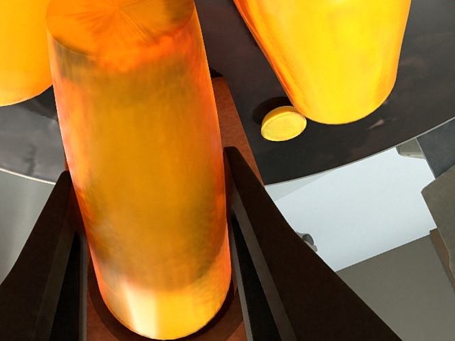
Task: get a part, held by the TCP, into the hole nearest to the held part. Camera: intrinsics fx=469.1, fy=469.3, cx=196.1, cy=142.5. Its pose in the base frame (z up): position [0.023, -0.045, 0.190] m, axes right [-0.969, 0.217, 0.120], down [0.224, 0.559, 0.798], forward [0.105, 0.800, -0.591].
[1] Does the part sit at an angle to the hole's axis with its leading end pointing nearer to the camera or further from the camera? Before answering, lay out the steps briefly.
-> If it were straight, the part would be seen about 22° from end-on
It's seen about 24° from end-on
Its tail end leans 24 - 22 = 2° further from the camera, so its leading end points nearer to the camera
So: Nearer
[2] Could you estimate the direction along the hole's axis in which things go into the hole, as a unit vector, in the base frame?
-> [0.22, 0.98, 0.00]
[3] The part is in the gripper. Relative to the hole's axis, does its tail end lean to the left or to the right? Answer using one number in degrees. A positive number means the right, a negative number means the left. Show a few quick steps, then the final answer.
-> Leading end at (164, 270)
50 mm back along its center line: (151, 190)
If it were straight, that would be at (154, 195)
The difference has a component of 1.7 px to the left
At about 3.95 px/mm, that's 1.7 / 3.95 = 0.4 mm
Its tail end leans asin(0.4 / 50) = 0° that way
So: 0
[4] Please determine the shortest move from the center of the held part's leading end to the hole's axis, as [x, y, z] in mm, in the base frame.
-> [-2.3, 0.5, -0.2]
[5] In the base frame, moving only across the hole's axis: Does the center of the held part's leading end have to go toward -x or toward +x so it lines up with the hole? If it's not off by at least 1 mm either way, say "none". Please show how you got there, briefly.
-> Move to the right ≈ 2.4 mm, along [-0.97, 0.22, -0.03]
Move further from the camera ≈ 0.2 mm, along [0.03, -0.01, -1.00]
x: 2.4 × -0.97 + 0.2 × 0.03 = -2.3 mm
So: -x
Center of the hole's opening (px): (171, 270)
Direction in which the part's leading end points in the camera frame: [0.01, 0.62, 0.78]
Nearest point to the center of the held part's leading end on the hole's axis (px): (171, 268)
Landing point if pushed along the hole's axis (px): (164, 272)
